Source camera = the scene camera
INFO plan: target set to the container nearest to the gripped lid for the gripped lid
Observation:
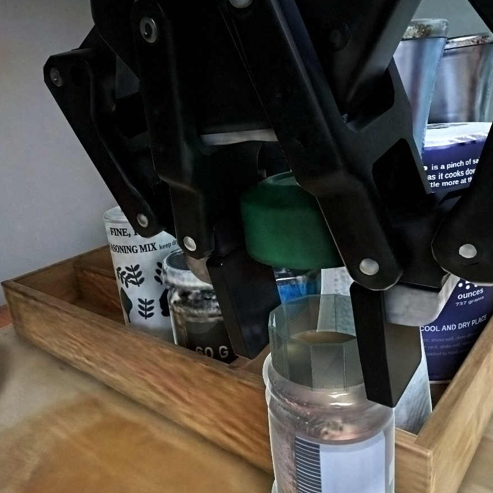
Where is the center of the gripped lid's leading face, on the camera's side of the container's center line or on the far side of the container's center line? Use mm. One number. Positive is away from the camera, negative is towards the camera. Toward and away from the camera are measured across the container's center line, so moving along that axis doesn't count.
-2.4

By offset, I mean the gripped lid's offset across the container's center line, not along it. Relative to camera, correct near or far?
Far

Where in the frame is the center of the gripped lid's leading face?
[316, 244]

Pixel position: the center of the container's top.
[324, 317]

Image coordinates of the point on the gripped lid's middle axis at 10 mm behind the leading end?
[314, 210]

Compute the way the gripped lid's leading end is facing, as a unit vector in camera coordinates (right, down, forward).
[0.12, 0.94, 0.31]

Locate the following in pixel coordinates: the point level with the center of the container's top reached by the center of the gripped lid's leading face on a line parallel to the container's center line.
[320, 321]

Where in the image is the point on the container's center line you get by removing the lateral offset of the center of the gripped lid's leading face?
[320, 241]

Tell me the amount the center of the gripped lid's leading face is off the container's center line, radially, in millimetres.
2.7 mm
